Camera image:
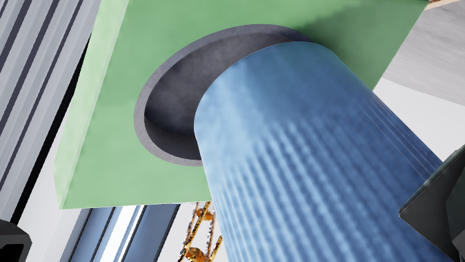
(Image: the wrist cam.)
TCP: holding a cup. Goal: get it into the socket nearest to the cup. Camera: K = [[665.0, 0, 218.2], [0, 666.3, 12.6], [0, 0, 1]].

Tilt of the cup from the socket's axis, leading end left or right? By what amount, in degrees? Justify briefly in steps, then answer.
Leading end at (268, 101)
50 mm back along its center line: (336, 219)
If it were straight, that would be at (327, 222)
The difference has a component of 9.4 px right
At about 3.34 px/mm, that's 9.4 / 3.34 = 2.8 mm
Its back end leans asin(2.8 / 50) = 3° that way, so its leading end points left
Final answer: 3 degrees left
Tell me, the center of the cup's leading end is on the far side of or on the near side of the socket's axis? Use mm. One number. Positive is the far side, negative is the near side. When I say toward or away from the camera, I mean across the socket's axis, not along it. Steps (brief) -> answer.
Leading end at (268, 101), socket at (232, 101)
Gap along the axis ≈ 2.6 mm
Pushed straight in, it lands at (266, 95)
Its miss has a component of 9.3 px to the far side
Scale that way ≈ 1.77 px/mm
Offset = 9.3 / 1.77 = 5.3 mm
Final answer: 5.3
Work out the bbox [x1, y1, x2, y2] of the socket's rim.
[144, 32, 315, 160]
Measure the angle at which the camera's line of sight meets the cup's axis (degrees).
54
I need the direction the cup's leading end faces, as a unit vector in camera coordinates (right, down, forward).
[-0.35, -0.61, 0.71]
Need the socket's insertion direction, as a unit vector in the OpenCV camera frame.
[-0.30, -0.63, 0.72]
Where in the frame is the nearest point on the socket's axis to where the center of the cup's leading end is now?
(234, 106)
